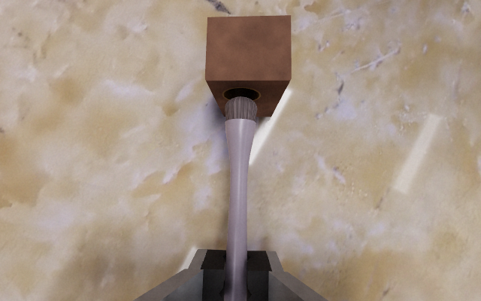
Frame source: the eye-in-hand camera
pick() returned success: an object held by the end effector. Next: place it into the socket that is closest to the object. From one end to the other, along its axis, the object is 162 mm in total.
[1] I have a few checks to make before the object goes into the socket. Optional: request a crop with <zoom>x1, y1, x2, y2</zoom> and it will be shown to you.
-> <zoom>150, 70, 320, 240</zoom>
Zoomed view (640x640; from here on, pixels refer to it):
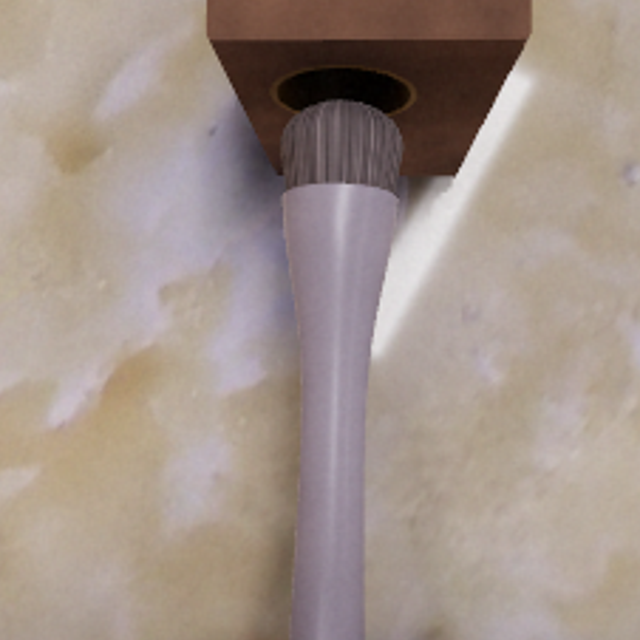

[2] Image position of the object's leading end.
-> [342, 106]

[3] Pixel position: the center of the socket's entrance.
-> [343, 96]

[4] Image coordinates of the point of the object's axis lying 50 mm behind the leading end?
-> [331, 473]

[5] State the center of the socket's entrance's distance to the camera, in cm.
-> 8.7 cm

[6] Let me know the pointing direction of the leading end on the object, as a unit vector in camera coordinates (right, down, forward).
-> [0.03, -1.00, 0.09]

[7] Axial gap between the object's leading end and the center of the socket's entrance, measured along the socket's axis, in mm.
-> 2.3 mm

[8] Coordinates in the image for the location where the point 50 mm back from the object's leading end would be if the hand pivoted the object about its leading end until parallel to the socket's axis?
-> [335, 472]

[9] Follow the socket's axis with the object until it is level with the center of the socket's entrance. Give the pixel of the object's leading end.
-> [343, 90]

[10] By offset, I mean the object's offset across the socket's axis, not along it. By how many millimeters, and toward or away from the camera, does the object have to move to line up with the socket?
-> 1.8 mm away from the camera.

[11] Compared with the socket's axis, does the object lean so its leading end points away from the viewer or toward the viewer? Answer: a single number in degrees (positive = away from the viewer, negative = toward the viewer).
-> 1

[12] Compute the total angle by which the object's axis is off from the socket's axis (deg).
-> 1 deg
